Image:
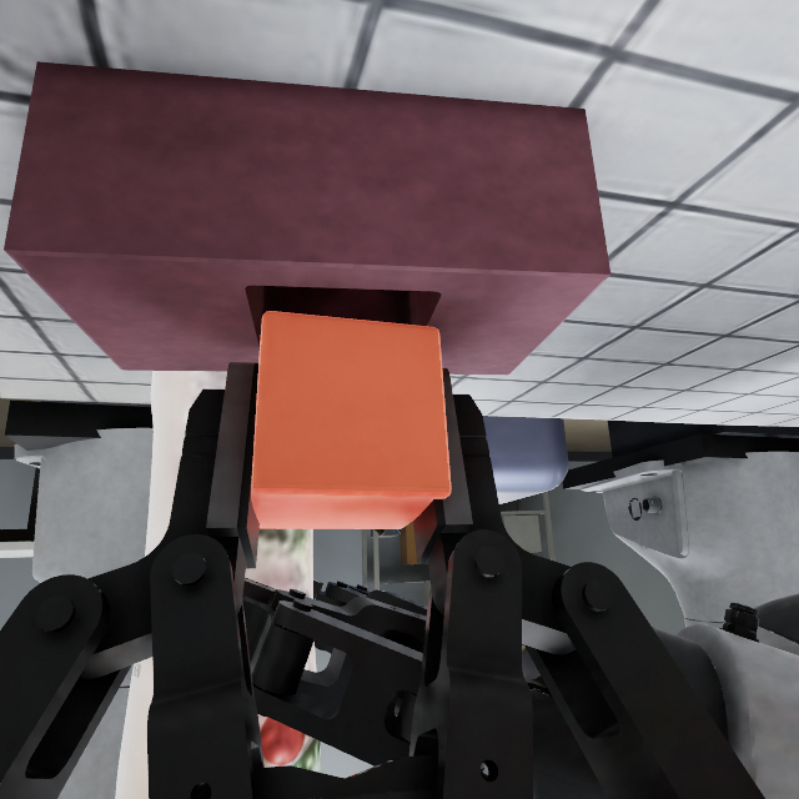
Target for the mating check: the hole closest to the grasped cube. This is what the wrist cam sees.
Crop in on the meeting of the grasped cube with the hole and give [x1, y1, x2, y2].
[160, 240, 530, 610]
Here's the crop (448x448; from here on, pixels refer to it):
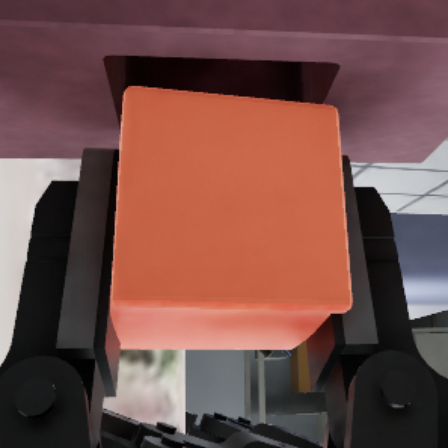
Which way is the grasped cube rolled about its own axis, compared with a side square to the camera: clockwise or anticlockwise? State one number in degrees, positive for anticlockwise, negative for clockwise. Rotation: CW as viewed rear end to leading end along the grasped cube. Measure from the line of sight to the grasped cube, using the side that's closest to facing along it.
-9
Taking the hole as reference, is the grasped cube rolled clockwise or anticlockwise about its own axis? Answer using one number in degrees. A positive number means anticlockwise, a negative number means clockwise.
-7
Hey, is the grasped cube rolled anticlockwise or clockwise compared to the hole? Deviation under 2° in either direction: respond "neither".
clockwise
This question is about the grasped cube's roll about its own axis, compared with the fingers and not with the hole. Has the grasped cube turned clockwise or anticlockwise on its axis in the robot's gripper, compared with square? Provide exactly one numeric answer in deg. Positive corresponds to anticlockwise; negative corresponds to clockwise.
-6
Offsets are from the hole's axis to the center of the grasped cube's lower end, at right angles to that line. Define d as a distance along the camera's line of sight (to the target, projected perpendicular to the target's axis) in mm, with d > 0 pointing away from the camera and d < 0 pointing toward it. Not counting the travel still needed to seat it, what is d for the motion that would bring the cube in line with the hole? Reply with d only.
2
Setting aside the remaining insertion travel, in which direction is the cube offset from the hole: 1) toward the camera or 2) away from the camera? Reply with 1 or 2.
1
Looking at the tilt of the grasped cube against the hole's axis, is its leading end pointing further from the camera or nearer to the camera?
further
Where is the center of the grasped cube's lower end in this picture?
(218, 142)
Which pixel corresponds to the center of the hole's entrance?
(219, 107)
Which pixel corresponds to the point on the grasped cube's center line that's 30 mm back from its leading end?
(218, 302)
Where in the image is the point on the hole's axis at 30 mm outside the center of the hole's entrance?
(220, 263)
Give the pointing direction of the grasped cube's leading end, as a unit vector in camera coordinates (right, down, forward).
[-0.04, -0.92, 0.38]
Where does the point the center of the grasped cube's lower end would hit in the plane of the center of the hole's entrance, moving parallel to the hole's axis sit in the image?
(218, 103)
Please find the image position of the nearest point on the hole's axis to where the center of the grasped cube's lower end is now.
(219, 145)
